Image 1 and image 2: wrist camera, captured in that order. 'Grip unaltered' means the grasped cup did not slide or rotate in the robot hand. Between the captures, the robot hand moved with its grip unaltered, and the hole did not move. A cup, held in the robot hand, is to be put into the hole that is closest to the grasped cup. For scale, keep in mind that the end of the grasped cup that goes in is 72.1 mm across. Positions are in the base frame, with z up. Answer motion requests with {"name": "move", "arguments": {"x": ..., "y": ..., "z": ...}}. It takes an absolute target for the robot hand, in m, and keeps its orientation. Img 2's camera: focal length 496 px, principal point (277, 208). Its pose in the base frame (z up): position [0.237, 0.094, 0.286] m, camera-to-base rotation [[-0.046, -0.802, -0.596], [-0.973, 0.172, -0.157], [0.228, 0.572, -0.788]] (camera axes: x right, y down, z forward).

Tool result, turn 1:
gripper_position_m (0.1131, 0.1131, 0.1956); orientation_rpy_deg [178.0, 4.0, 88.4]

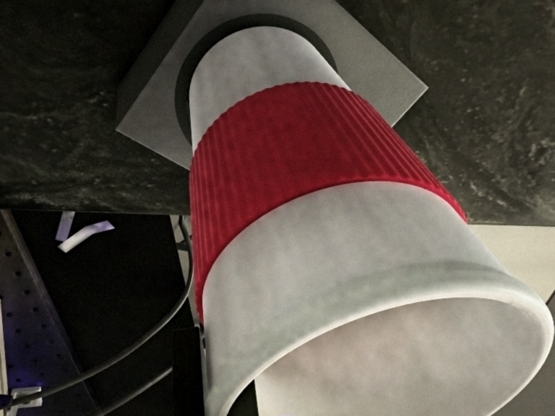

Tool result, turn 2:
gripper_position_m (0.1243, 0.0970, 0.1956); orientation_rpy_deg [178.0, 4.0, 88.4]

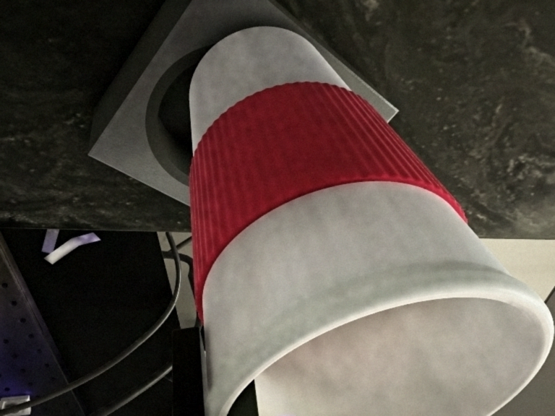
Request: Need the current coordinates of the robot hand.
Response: (0.1243, 0.0970, 0.1956)
